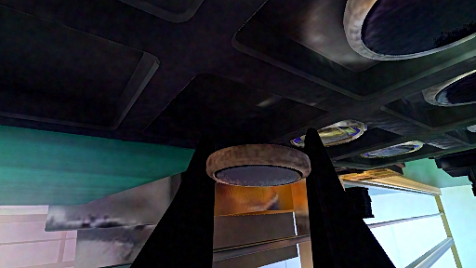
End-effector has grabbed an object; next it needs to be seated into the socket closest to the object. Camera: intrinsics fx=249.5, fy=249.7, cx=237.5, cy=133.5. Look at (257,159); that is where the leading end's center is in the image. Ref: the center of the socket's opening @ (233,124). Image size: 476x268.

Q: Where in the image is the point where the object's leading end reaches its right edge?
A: (307,159)
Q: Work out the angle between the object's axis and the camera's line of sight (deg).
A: 72°
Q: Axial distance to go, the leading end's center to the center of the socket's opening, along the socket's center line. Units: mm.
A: 15.9 mm
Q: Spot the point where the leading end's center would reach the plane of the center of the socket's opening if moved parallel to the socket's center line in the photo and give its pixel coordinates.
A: (254,126)
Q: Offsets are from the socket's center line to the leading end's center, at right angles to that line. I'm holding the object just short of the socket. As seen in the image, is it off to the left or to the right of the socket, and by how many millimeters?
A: To the right, 9.8 mm
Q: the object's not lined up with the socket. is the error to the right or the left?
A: to the right
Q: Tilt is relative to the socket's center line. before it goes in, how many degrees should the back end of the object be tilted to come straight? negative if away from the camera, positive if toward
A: -4°
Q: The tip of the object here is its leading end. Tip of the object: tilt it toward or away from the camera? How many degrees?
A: Toward, 4°
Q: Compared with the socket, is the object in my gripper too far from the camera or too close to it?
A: It's too far from the camera.
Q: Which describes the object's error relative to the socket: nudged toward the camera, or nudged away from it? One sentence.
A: It's nudged away from the camera.
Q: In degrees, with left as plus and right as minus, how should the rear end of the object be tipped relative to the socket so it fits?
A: -5°
